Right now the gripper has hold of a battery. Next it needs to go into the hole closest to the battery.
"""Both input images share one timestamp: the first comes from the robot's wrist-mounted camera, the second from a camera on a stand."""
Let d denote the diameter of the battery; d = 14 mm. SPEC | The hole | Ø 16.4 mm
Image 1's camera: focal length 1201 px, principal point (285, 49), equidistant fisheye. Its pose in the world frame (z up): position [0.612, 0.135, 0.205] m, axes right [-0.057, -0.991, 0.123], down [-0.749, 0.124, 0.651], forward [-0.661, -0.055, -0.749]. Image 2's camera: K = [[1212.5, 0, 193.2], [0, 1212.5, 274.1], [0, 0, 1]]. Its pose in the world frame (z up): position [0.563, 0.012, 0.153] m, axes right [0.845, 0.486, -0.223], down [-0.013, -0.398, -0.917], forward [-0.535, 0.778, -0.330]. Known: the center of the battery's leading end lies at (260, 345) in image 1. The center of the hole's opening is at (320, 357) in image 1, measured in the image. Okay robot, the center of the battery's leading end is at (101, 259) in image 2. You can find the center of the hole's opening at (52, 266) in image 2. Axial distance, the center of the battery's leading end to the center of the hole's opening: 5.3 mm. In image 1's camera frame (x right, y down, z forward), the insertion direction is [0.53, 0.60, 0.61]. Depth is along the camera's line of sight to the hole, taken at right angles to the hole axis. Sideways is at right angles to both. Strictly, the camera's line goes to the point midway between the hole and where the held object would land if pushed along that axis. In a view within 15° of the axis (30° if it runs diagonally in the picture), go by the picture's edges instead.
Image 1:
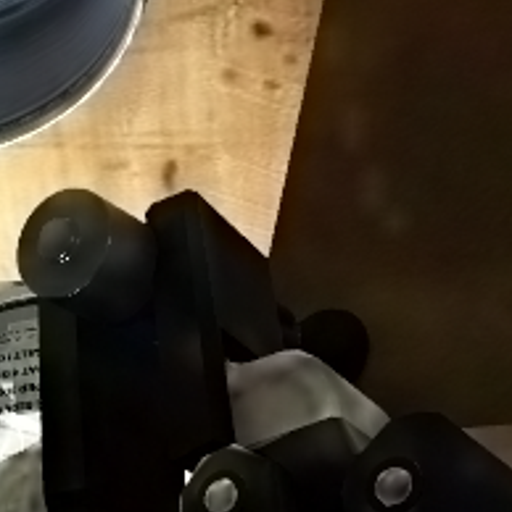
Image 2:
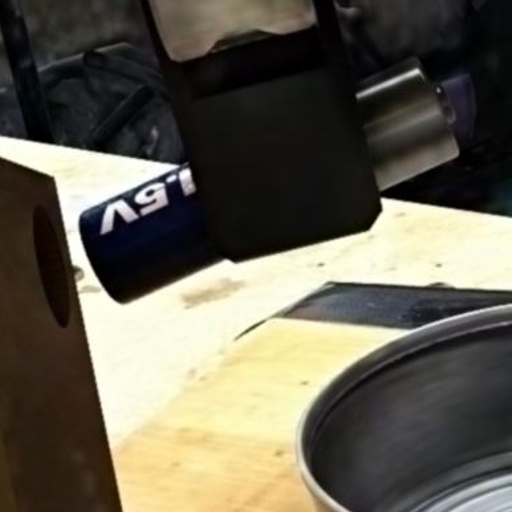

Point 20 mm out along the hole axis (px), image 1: (246, 296)
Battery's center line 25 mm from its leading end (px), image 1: (170, 299)
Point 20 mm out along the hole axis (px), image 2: (201, 234)
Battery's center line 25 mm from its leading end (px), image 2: (268, 183)
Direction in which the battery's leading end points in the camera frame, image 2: [-0.89, 0.40, 0.20]
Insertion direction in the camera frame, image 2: [-0.97, 0.20, 0.10]
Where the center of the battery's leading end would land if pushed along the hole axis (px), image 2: (63, 267)
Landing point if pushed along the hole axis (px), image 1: (279, 360)
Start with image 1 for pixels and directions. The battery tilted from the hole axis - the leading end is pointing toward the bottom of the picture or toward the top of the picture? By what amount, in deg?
6 degrees up
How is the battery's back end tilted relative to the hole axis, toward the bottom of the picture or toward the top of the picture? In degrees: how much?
6 degrees down
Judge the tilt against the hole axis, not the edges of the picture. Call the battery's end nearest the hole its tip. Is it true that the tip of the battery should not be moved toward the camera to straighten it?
No
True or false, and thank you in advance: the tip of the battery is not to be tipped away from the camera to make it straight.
True
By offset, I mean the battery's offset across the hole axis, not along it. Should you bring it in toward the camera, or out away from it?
In toward the camera
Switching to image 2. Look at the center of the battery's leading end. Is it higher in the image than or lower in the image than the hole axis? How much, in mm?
1 mm lower
